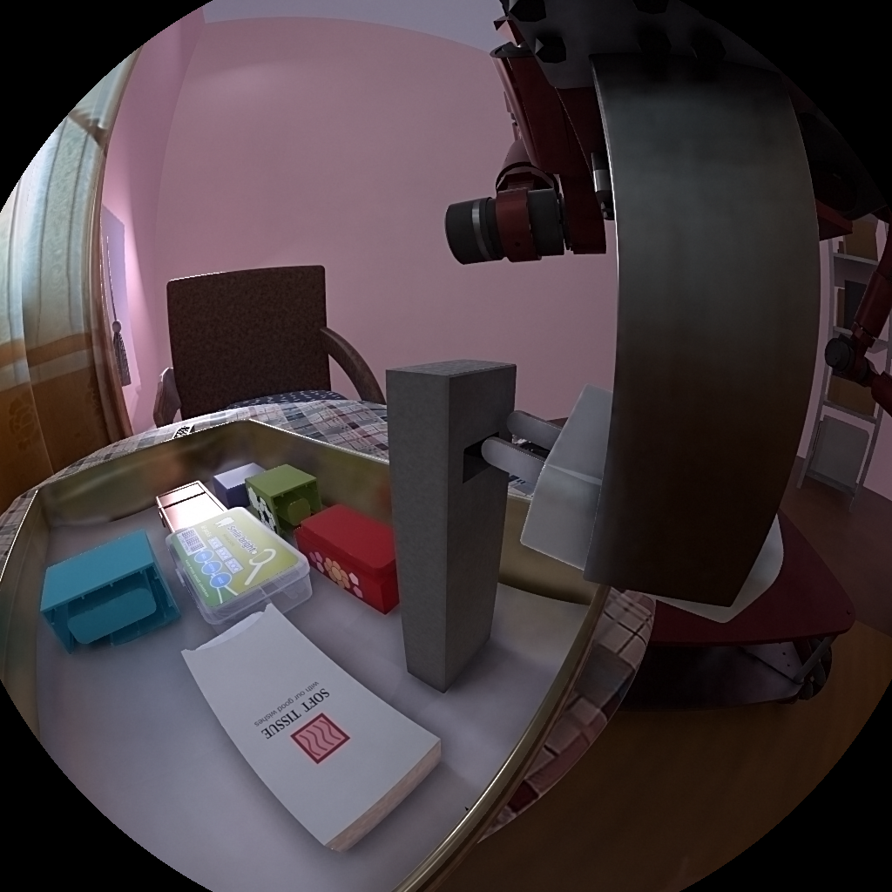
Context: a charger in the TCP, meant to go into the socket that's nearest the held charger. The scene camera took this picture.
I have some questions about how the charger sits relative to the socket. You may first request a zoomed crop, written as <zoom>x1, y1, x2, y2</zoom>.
<zoom>400, 320, 600, 520</zoom>
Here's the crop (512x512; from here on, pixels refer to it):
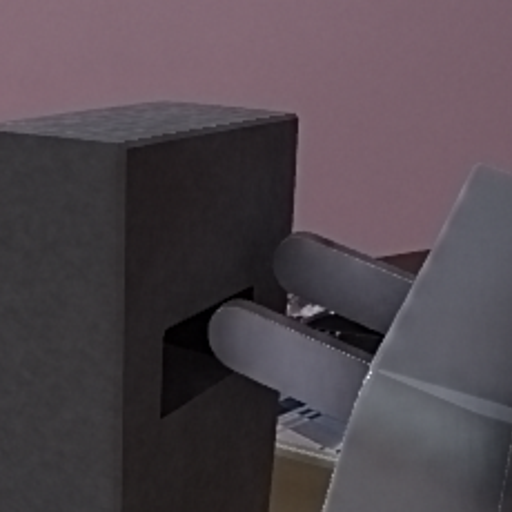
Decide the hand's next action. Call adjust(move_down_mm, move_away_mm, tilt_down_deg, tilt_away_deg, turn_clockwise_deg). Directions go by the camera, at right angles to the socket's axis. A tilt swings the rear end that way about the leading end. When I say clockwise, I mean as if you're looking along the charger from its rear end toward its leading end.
adjust(5.8, 0.5, -7, -10, 14)
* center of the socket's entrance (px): (210, 348)
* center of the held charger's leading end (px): (243, 286)
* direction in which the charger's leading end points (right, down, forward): [-0.85, -0.34, 0.39]
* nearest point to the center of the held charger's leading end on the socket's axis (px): (230, 353)
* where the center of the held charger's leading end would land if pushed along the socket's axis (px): (222, 282)
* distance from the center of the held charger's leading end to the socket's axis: 5.8 mm
